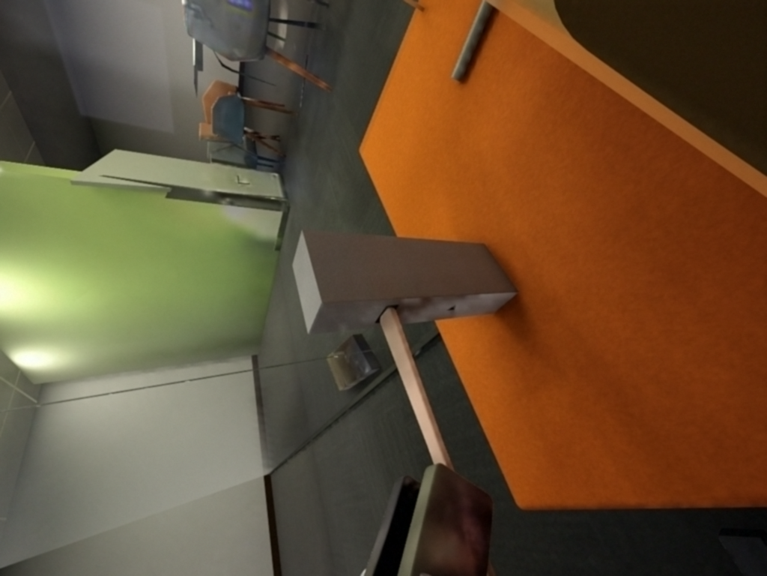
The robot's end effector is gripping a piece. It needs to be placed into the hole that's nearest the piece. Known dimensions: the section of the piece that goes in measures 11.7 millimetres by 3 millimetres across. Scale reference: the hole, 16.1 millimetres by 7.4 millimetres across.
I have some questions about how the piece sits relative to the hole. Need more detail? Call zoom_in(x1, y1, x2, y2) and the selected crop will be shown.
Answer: zoom_in(350, 290, 470, 410)
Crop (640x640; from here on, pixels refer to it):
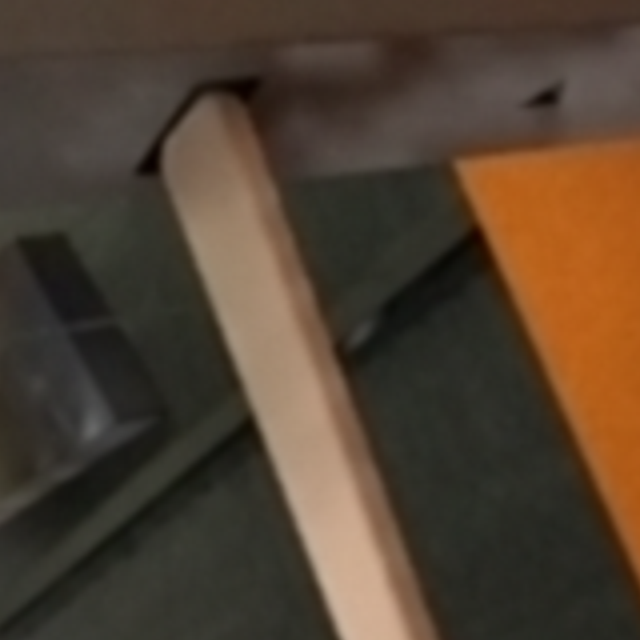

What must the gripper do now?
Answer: Turn the piece 2.8° counterclockwise, as seen from its rear end. Shift the piece 2.8 mm away from the camera. Then push it straight in.
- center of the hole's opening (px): x=196, y=127
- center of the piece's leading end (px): x=193, y=116
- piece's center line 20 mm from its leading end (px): x=268, y=317
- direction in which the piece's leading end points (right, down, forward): [-0.31, -0.80, 0.51]
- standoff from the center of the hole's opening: 0.1 mm
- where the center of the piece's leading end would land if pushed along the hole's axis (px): x=193, y=114
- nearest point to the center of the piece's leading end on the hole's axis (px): x=197, y=129
